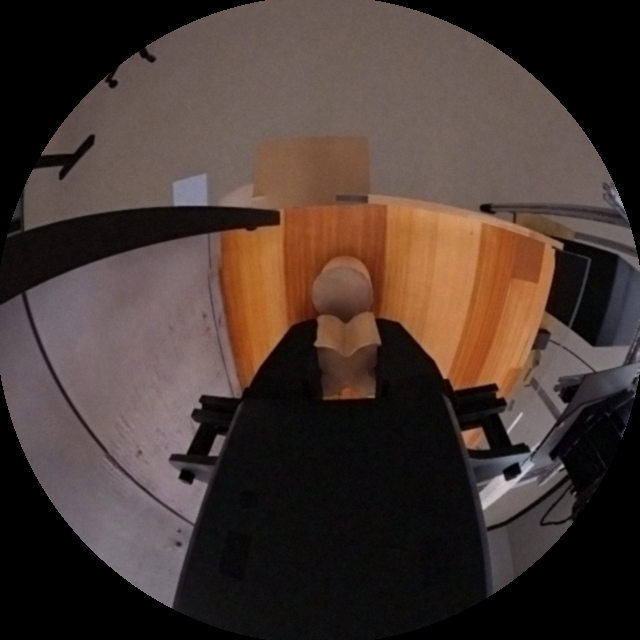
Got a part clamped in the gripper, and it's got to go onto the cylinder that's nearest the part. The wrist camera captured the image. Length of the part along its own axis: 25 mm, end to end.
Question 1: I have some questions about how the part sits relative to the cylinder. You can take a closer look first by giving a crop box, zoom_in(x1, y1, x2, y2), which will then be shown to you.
zoom_in(230, 230, 440, 440)
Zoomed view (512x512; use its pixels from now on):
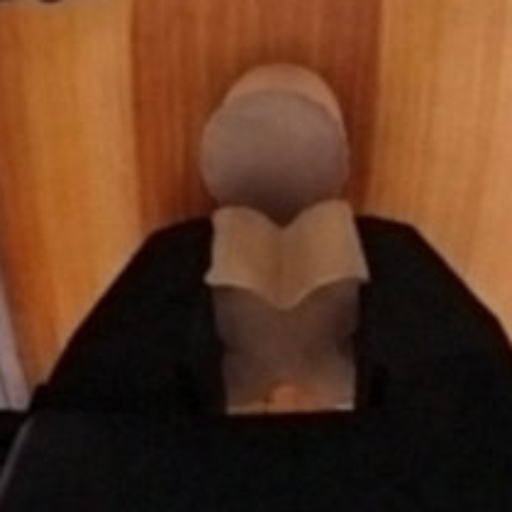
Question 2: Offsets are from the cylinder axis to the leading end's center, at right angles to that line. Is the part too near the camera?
No
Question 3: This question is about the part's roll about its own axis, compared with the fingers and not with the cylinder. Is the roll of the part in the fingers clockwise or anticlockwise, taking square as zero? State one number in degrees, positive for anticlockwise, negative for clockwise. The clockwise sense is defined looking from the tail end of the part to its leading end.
0
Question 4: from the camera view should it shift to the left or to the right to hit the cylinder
to the left
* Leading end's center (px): [284, 262]
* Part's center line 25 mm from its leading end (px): [285, 348]
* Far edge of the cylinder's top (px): [264, 228]
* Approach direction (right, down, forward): [0.16, -0.41, 0.90]
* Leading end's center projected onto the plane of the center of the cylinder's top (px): [286, 238]
